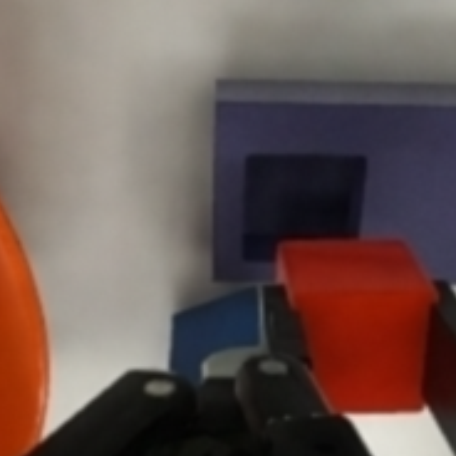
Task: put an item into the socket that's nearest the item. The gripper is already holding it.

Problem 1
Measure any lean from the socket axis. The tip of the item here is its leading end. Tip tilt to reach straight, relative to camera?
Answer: 4° toward the camera.

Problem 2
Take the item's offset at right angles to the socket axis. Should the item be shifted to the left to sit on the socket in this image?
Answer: Yes

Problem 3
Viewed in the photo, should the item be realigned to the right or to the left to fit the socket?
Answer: Left

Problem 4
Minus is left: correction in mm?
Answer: -3.3 mm

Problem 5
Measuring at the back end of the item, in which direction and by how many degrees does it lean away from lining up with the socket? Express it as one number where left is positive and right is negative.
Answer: -2°

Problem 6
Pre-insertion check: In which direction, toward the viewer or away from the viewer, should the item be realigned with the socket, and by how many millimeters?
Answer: Toward the viewer, 11.7 mm

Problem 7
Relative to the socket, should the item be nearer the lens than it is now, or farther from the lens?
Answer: Nearer

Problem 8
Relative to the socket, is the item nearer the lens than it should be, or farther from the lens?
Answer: Farther
